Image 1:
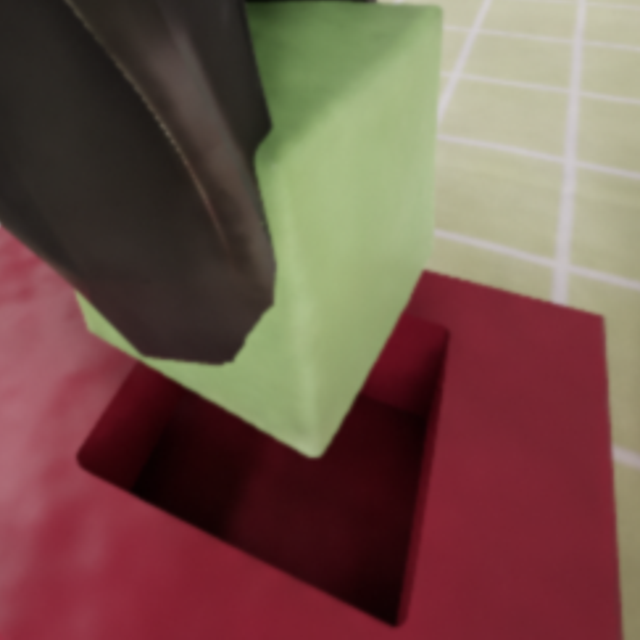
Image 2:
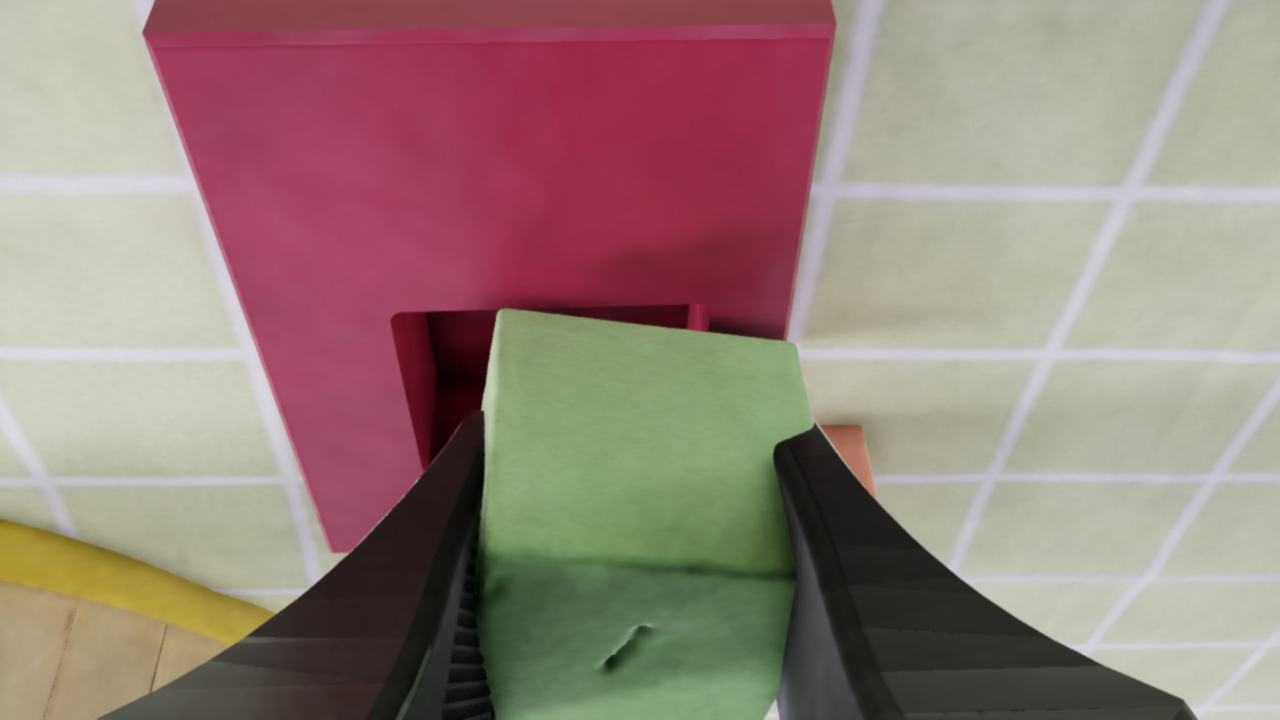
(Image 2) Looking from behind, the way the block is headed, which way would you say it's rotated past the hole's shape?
Clockwise.

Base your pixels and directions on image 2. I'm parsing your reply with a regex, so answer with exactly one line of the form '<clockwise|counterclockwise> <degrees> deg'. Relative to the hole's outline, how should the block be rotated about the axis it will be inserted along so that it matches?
counterclockwise 11 deg

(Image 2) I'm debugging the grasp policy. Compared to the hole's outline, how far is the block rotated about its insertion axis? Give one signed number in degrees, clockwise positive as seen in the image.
11°

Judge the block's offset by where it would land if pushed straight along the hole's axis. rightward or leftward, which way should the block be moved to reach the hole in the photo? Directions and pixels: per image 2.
leftward

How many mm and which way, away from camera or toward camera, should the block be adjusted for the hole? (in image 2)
5.5 mm away from the camera.

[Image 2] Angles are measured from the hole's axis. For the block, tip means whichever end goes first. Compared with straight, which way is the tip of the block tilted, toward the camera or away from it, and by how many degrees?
Away from the camera, 5°
